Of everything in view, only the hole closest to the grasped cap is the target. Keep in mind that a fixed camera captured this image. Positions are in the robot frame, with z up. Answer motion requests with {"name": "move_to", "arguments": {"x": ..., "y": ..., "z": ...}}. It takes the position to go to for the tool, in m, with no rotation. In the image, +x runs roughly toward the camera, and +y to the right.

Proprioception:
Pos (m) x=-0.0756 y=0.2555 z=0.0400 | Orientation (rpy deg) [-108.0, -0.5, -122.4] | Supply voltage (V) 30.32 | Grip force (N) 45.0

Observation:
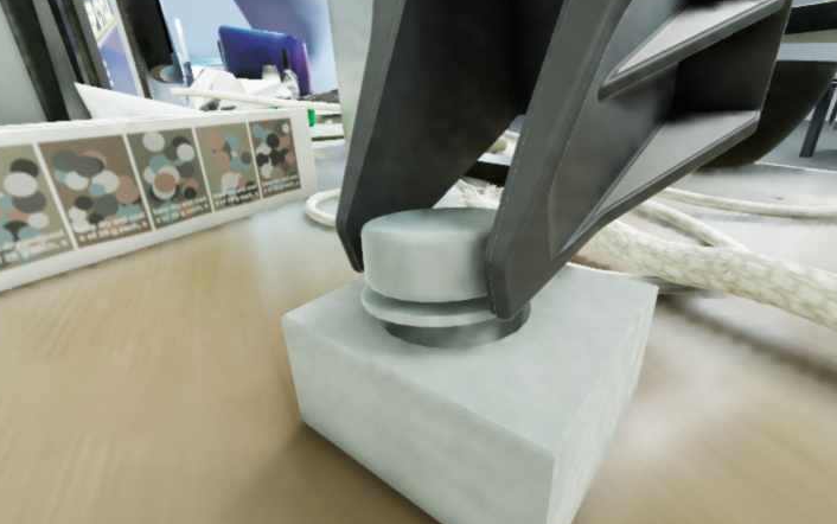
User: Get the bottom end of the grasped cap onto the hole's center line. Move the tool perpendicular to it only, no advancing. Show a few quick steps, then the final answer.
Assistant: Now at x=-0.0756 y=0.2555 z=0.0400
Move by x=-0.0045 y=0.0015 z=0.0000
x: -0.0756 - 0.0045 = -0.0801
y: 0.2555 + 0.0015 = 0.2570
z: 0.0400 + 0.0000 = 0.0400
Final answer: {"name": "move_to", "arguments": {"x": -0.0801, "y": 0.2570, "z": 0.0400}}
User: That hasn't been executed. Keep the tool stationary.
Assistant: {"name": "move_to", "arguments": {"x": -0.0756, "y": 0.2555, "z": 0.0400}}
